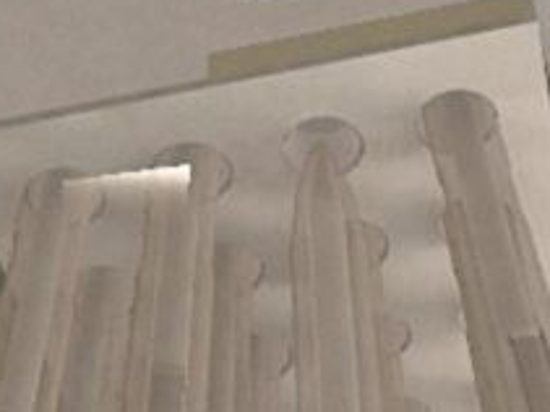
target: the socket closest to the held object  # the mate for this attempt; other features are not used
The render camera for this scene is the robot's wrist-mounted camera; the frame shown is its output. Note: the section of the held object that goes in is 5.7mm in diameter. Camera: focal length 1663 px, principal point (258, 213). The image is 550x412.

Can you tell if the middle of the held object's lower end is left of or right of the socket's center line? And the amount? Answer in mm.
0.2 mm left
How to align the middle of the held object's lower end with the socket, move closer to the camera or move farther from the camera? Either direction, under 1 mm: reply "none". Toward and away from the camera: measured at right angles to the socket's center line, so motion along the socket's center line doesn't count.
Farther
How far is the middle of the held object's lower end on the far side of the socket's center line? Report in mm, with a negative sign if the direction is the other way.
-2.7
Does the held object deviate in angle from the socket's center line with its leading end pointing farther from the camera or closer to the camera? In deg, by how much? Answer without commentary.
1° closer
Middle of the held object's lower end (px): (320, 139)
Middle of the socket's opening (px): (322, 148)
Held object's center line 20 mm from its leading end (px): (327, 250)
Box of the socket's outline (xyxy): [285, 119, 360, 177]
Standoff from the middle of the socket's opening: 1.4 mm
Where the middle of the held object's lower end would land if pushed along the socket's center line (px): (319, 132)
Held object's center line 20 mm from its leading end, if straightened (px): (328, 248)
